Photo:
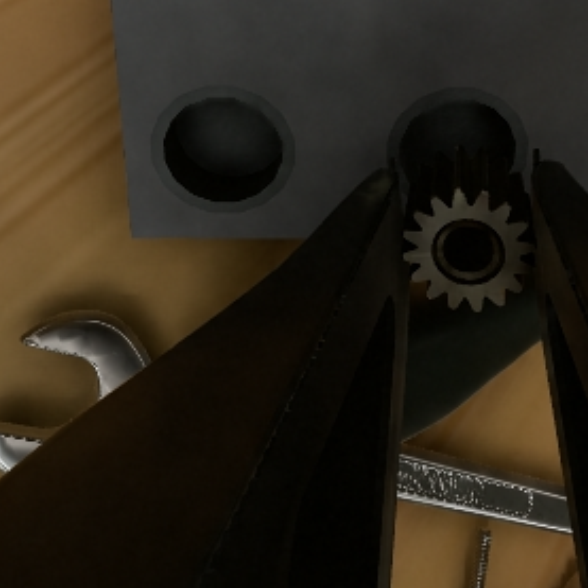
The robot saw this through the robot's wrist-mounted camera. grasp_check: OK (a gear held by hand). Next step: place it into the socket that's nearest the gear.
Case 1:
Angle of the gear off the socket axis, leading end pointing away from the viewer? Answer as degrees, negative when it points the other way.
6

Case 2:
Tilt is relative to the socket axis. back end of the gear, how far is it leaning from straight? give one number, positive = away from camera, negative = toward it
-6°

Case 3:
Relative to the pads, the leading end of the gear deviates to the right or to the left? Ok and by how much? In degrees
Right, 1°

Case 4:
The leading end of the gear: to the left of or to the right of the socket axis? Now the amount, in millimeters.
0 mm

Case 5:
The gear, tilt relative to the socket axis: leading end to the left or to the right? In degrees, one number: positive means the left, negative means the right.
-7
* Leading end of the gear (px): x=468, y=199
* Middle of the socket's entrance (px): x=457, y=152
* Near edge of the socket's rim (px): x=445, y=100
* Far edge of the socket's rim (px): x=469, y=201
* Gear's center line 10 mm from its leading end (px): x=468, y=239
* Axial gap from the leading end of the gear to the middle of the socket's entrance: 13 mm
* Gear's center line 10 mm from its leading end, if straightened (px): x=478, y=244
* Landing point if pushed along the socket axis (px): x=457, y=152
